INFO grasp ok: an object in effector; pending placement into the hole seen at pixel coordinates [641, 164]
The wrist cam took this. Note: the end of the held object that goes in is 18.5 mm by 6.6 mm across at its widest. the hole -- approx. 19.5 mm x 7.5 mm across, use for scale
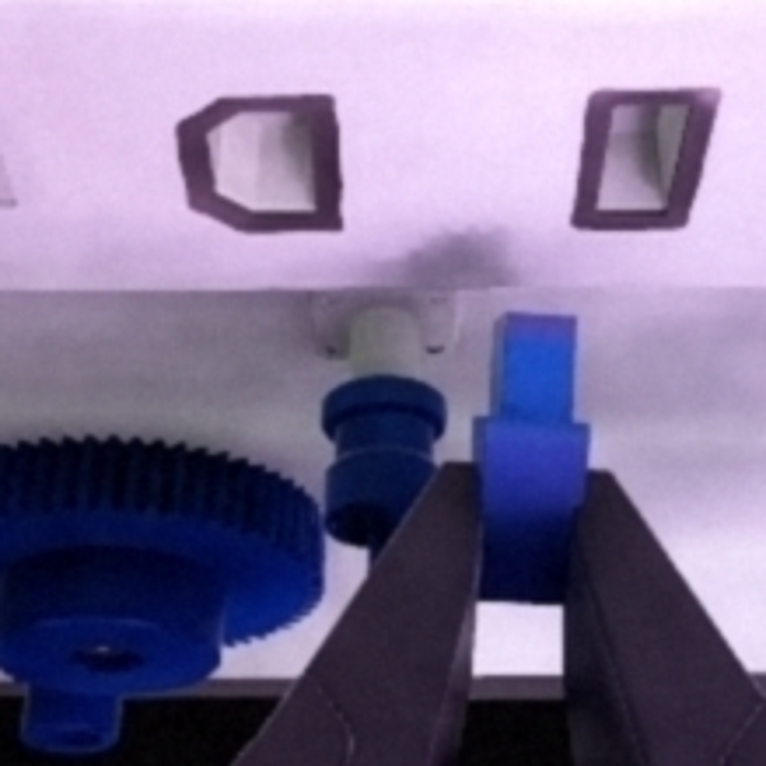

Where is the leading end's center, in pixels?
(532, 318)
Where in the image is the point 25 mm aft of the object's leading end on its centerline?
(519, 587)
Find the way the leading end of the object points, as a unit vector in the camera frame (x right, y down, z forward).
[0.06, -0.97, 0.24]
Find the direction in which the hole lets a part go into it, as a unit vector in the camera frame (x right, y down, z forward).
[-0.02, -0.77, 0.64]
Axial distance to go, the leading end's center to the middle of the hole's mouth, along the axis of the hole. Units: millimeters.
11.1 mm
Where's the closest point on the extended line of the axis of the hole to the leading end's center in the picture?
(652, 262)
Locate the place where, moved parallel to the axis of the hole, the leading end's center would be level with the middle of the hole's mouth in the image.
(527, 222)
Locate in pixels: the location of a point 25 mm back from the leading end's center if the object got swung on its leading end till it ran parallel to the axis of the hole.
(547, 571)
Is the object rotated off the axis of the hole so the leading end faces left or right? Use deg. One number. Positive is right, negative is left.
7
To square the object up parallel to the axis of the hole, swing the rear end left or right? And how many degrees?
Right, 7 degrees
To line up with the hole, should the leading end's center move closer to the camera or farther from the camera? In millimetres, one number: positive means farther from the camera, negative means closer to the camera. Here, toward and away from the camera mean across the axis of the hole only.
-9.2
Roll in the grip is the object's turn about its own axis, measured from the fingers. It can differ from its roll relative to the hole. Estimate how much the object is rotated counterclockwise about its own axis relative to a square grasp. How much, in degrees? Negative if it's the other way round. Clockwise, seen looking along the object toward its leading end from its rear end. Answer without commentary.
-3
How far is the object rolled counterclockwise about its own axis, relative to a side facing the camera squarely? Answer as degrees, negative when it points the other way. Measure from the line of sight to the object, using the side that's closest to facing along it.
-5
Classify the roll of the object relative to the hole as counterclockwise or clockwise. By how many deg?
Clockwise, 2 degrees
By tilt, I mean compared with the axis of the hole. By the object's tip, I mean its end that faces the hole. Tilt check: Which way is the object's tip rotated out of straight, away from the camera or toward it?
The tip is rotated 25° toward the camera.
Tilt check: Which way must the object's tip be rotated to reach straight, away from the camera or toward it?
The tip must be rotated 25° away from the camera.
